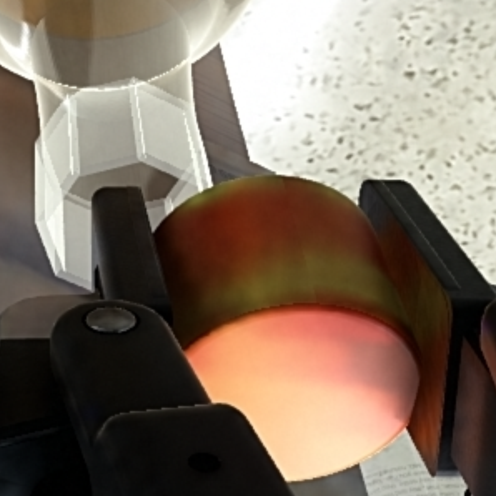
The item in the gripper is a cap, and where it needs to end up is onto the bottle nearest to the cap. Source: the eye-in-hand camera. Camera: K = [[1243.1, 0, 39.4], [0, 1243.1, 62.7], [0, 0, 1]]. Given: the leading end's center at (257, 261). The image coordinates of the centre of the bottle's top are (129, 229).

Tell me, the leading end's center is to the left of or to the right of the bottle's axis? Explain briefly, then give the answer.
Leading end at (257, 261), bottle at (129, 229)
Gap along the axis ≈ 8.6 mm
Pushed straight on, it lands at (247, 220)
Its miss has a component of 118.2 px to the right
Scale that way ≈ 7.4 px/mm
Offset = 118.2 / 7.4 = 16.0 mm
So: Right
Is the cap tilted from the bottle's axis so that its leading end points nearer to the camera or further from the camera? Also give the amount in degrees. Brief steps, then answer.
Leading end at (257, 261)
20 mm back along its center line: (285, 382)
If it were straight, that would be at (285, 374)
The difference has a component of 8.5 px further from the camera
At about 6.19 px/mm, that's 8.5 / 6.19 = 1.4 mm
Its tail end leans asin(1.4 / 20) = 4° that way, so its leading end points nearer to the camera
So: 4° nearer
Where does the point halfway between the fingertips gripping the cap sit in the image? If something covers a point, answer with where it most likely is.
(246, 247)
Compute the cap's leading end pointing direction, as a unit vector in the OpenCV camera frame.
[-0.02, -0.57, 0.82]
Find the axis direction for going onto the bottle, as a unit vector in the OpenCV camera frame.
[-0.01, -0.51, 0.86]
